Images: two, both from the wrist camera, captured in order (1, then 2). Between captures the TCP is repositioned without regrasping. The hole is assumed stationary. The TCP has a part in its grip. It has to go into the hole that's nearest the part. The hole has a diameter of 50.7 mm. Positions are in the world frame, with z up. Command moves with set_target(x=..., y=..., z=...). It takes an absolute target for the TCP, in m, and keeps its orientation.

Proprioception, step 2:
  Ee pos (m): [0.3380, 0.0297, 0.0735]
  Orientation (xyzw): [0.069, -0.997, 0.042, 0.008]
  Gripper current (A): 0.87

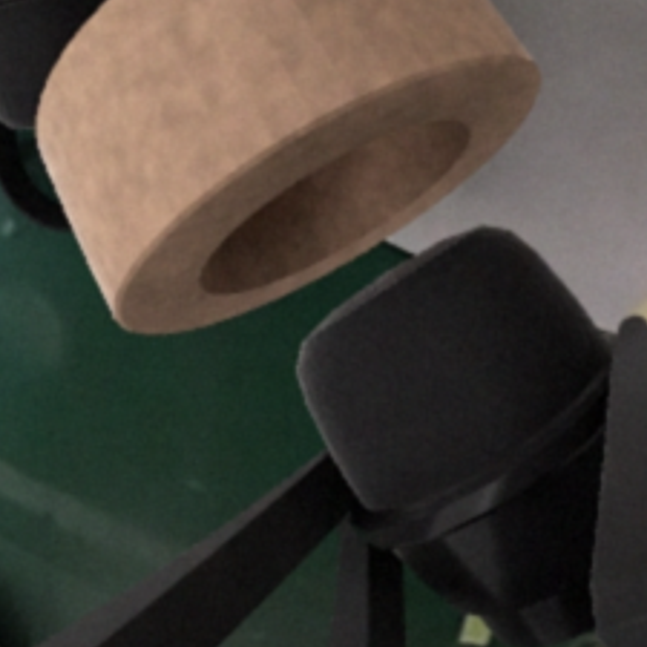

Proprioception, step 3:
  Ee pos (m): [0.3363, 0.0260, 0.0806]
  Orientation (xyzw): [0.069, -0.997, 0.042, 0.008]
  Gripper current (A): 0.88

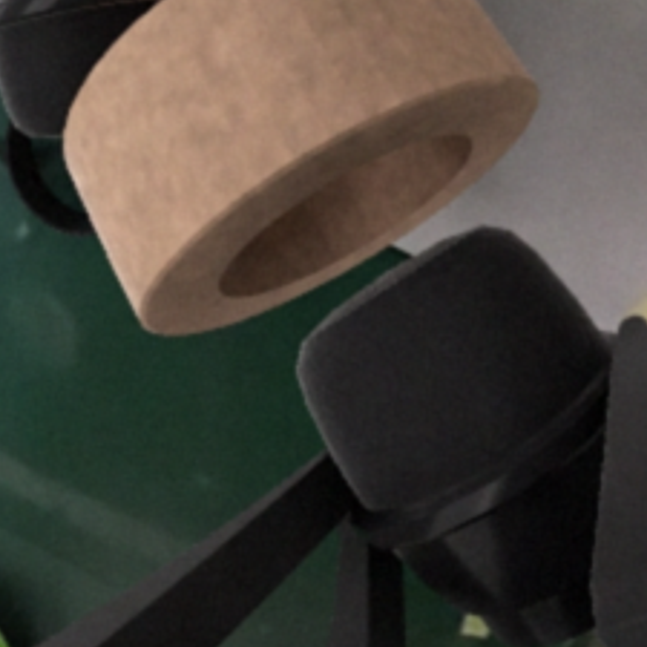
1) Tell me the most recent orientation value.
[0.069, -0.997, 0.042, 0.008]
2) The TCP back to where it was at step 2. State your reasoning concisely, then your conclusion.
Now at [0.3363, 0.0260, 0.0806]
Move by [0.0017, 0.0037, -0.0071]
x: 0.3363 + 0.0017 = 0.3380
y: 0.0260 + 0.0037 = 0.0297
z: 0.0806 - 0.0071 = 0.0735
Answer: set_target(x=0.3380, y=0.0297, z=0.0735)
